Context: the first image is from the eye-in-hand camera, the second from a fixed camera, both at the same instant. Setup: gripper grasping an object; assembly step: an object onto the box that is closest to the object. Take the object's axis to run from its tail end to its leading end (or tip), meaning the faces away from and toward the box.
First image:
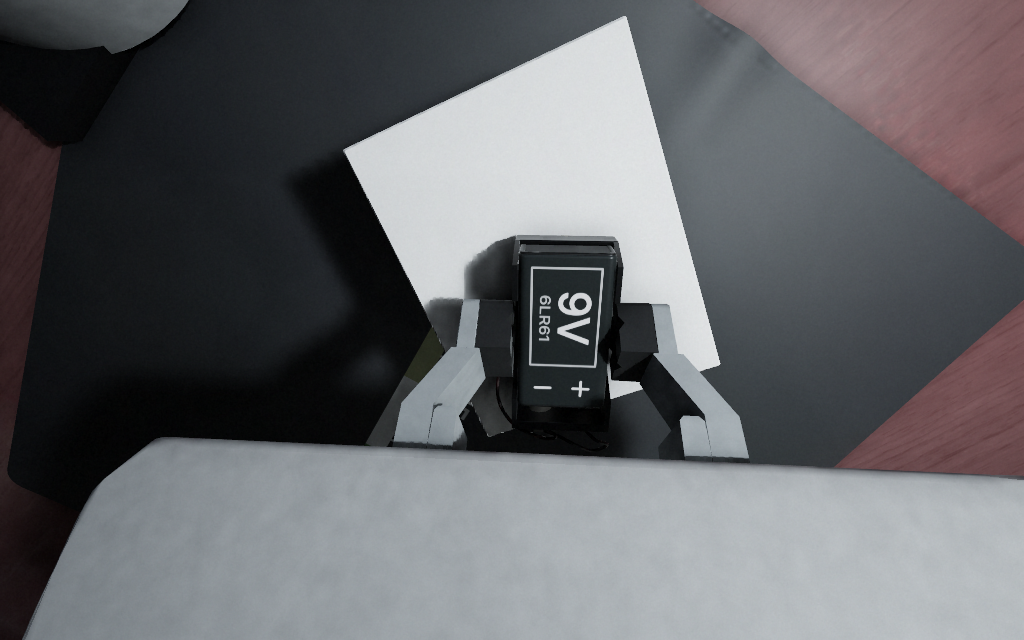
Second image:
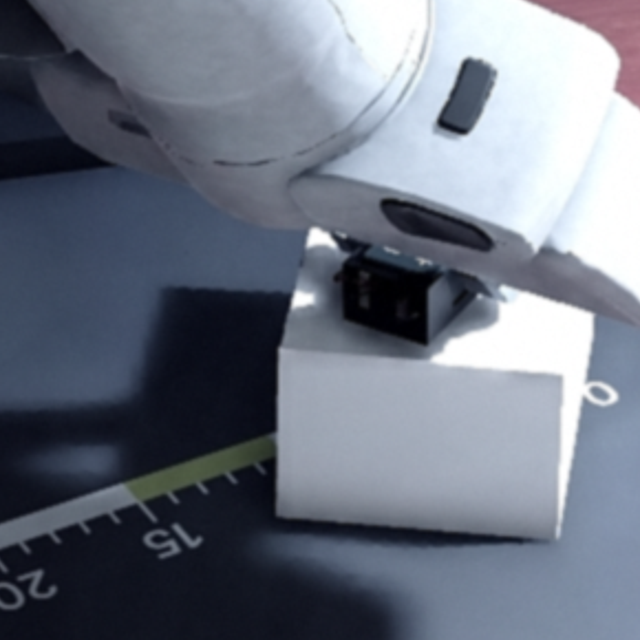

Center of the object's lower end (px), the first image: (561, 321)
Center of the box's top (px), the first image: (544, 265)
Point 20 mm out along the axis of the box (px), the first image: (545, 284)
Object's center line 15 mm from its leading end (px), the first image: (562, 340)
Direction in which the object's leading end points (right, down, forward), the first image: [0.07, -0.36, 0.93]
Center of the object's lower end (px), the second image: (430, 287)
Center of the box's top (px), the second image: (442, 258)
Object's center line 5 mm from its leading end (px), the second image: (430, 274)
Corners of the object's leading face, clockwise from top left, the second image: (342, 319), (434, 230), (517, 256), (427, 347)
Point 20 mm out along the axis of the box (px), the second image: (443, 203)
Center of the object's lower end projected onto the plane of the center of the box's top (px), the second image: (430, 293)
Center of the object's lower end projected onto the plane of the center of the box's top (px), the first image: (560, 319)
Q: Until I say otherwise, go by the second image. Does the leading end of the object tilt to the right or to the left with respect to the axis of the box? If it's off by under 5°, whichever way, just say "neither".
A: neither
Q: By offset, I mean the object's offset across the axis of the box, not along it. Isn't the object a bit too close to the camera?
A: Yes
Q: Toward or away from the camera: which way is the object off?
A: Toward the camera
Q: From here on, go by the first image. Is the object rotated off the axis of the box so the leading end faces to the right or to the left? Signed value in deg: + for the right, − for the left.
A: 1
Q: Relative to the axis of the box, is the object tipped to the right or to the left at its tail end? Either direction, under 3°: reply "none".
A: none
